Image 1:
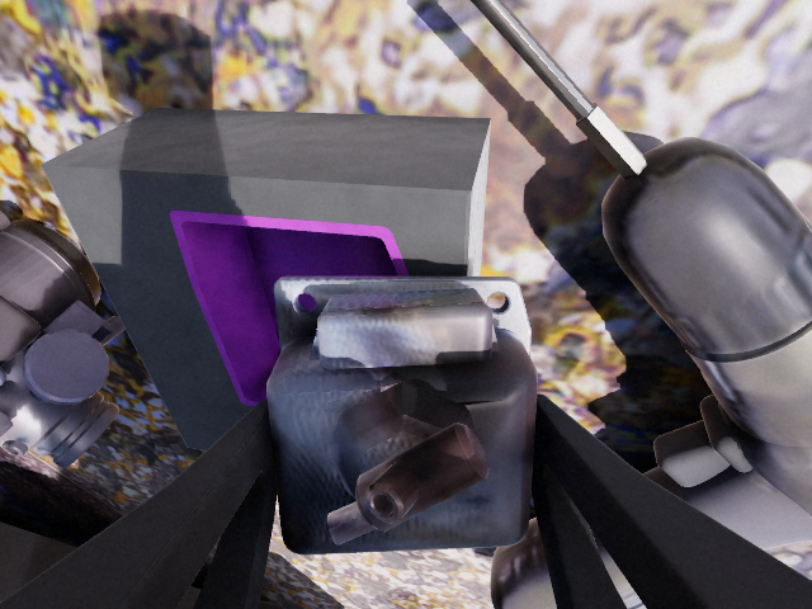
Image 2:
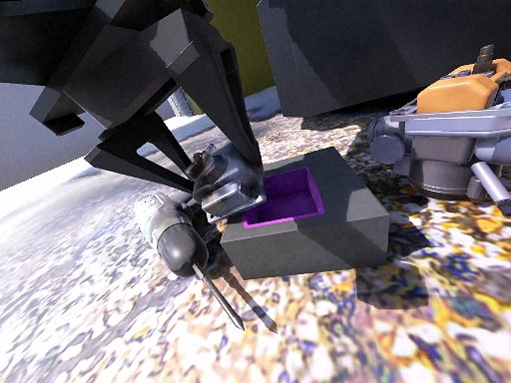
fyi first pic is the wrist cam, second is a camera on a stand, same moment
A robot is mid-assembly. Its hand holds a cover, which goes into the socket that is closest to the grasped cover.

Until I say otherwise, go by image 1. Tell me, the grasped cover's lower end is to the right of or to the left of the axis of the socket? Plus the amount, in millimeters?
31.5 mm right
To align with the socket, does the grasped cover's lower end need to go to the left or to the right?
Left
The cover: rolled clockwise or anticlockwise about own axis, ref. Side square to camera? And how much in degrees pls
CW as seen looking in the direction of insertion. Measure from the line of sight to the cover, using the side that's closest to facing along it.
2° clockwise
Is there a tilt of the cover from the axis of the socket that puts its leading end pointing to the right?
No
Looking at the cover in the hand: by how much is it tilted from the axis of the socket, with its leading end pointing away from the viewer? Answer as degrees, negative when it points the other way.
+25
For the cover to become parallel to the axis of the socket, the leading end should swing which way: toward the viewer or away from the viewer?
Toward
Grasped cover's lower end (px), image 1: (406, 410)
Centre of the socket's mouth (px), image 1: (308, 335)
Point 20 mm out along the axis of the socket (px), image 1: (279, 386)
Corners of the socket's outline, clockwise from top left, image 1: (175, 220), (407, 239), (414, 427), (241, 399)
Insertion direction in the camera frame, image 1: [0.22, -0.61, 0.76]
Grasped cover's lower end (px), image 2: (235, 182)
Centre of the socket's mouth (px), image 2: (278, 193)
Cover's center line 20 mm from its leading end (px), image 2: (220, 169)
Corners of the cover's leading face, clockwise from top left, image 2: (213, 169), (260, 142), (269, 202), (207, 227)
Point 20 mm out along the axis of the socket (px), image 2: (271, 173)
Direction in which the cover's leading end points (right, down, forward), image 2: [0.54, 0.47, 0.70]
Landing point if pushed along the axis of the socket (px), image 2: (243, 200)
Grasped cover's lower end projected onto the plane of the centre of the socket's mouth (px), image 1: (422, 353)
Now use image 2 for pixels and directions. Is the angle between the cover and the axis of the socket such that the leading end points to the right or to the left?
Right
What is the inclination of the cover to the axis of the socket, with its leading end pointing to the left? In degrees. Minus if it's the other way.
-19
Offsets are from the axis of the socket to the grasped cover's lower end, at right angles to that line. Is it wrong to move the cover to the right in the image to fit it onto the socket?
No
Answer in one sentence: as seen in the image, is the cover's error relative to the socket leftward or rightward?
Its error is leftward.
